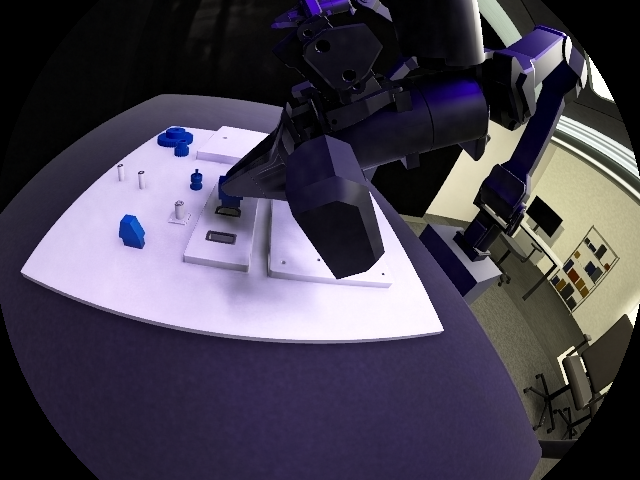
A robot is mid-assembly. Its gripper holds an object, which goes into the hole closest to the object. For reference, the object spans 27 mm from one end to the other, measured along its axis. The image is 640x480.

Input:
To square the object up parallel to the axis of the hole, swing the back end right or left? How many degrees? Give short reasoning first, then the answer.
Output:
Bottom at (231, 204)
10 mm back along its center line: (231, 195)
If it were straight, that would be at (232, 194)
The difference has a component of 0.9 px left
At about 1.13 px/mm, that's 0.9 / 1.13 = 0.8 mm
Its back end leans asin(0.8 / 10) = 5° that way, so its bottom points right
Answer: 5 degrees right
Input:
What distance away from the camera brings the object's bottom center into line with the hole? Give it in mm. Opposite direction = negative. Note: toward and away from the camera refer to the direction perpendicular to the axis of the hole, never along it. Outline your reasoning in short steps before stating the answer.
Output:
Bottom at (231, 204), hole at (228, 210)
Gap along the axis ≈ 8.2 mm
Pushed straight in, it lands at (230, 211)
Its miss has a component of 0.8 px toward the camera
Scale that way ≈ 0.64 px/mm
Offset = 0.8 / 0.64 = 1.2 mm
Answer: 1.2
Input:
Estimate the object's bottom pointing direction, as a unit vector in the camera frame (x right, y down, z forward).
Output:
[-0.28, 0.63, 0.73]
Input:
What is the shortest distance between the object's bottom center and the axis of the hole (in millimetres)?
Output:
2.2
